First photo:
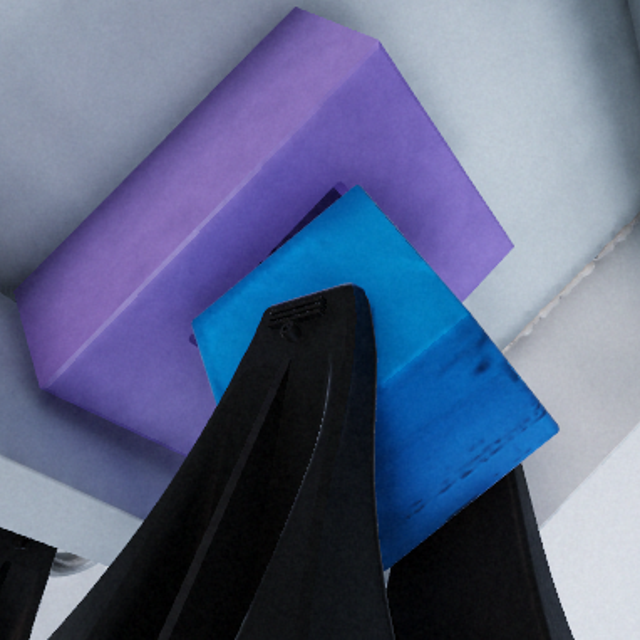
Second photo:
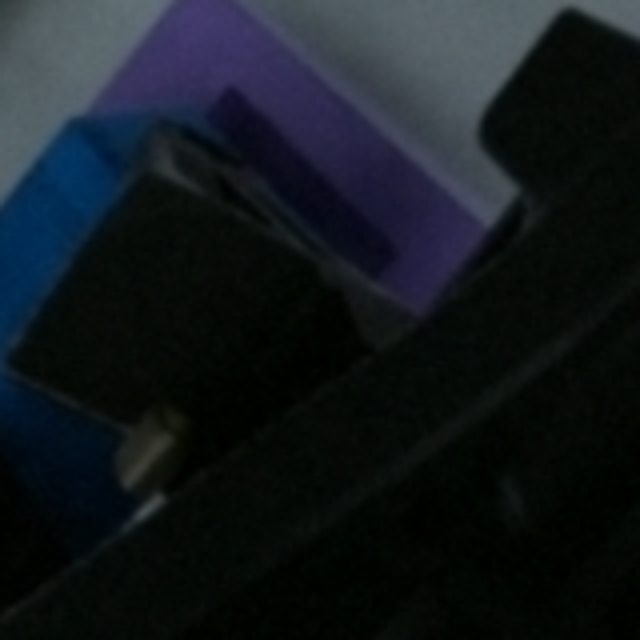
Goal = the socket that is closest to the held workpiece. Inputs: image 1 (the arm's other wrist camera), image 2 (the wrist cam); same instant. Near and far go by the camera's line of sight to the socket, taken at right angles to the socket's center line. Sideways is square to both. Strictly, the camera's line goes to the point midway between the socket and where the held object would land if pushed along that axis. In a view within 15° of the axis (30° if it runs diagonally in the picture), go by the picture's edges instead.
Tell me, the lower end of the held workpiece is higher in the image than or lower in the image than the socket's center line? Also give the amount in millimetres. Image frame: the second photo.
lower, 1.8 mm

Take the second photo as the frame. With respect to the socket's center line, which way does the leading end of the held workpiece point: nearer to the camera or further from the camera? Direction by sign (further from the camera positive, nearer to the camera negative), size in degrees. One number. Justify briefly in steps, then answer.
Leading end at [195, 262]
10 mm back along its center line: [176, 273]
If it were straight, that would be at [172, 266]
The difference has a component of 1.9 px nearer to the camera
At about 4.27 px/mm, that's 1.9 / 4.27 = 0.4 mm
Its rear end leans asin(0.4 / 10) = 2° that way, so its leading end points further from the camera
So: 2

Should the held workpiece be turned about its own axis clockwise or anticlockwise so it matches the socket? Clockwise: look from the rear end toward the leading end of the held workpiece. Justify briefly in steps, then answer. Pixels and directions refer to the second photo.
Across its leading end, its midline runs from [123, 178] to [277, 356]
Matched to the socket, that would run from [121, 180] to [279, 354]
So it's rolled about 2° clockwise
So: anticlockwise

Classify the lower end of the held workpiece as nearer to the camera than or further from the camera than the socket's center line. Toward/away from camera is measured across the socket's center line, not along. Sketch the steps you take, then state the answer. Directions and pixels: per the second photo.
The second photo: leading end at [195, 262], socket at [235, 246]
The first photo: leading end at [330, 307], socket at [323, 310]
Let g be the gap along the axis, d the offset away from the second photo's camera, and s the offset downward in the second photo
s ≈ 1.8 mm
In the second photo it looks 8.9 mm out along the axis: 0.43 g + 0.9 d - 0.01 s = 8.9
In the first photo it looks 0.7 mm out along the axis: 0.7 g - 0.62 d - 0.36 s = 0.7
Solving: g = 7.5 mm, d = 6.3 mm
So: further
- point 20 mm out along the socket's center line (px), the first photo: [364, 354]
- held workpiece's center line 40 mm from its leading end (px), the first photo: [403, 429]
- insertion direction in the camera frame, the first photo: [-0.52, -0.43, 0.74]
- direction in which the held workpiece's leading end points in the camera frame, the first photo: [-0.38, -0.51, 0.77]
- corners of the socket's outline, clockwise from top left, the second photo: [230, 82], [401, 253], [240, 432], [101, 240]
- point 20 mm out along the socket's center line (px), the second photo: [192, 253]
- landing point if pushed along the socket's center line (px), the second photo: [211, 259]
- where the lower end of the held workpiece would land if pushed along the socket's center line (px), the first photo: [316, 292]
